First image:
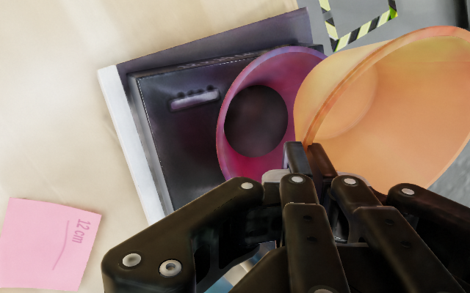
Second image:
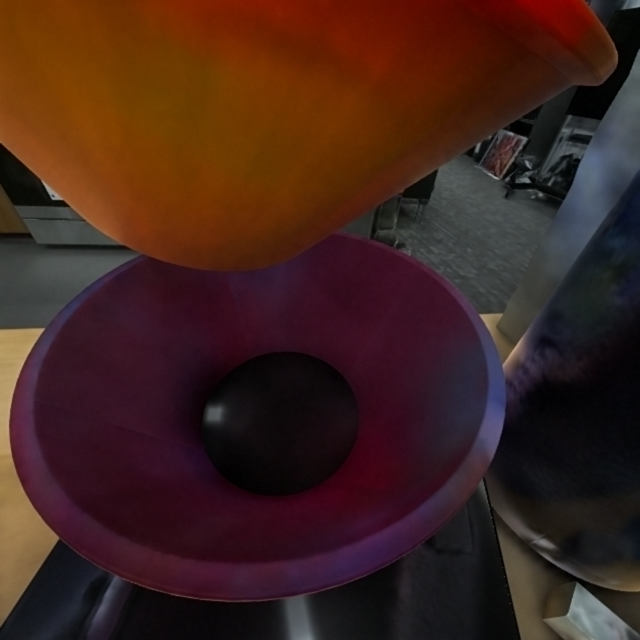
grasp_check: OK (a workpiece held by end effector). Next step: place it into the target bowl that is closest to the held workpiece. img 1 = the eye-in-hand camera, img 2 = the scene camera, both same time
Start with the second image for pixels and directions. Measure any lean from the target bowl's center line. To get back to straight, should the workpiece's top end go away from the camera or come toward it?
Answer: Away
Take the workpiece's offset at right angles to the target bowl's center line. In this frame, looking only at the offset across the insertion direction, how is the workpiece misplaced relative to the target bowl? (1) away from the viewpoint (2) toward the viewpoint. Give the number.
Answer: 1
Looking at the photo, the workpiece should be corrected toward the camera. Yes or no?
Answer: Yes
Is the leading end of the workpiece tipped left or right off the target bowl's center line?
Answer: Left
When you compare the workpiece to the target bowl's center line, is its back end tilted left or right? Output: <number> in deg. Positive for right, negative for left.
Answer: 15
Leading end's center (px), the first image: [335, 97]
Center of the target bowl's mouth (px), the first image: [293, 132]
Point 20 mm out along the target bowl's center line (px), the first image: [311, 137]
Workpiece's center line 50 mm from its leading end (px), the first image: [389, 136]
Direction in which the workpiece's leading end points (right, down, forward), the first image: [-0.36, -0.53, 0.76]
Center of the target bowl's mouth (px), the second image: [280, 313]
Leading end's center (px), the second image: [208, 192]
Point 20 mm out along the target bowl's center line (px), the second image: [276, 251]
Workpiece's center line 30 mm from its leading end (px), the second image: [219, 63]
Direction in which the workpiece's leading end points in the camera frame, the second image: [-0.36, 0.57, 0.74]
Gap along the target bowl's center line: 26 mm
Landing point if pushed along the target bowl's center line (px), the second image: [223, 270]
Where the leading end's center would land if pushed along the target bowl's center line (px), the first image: [310, 94]
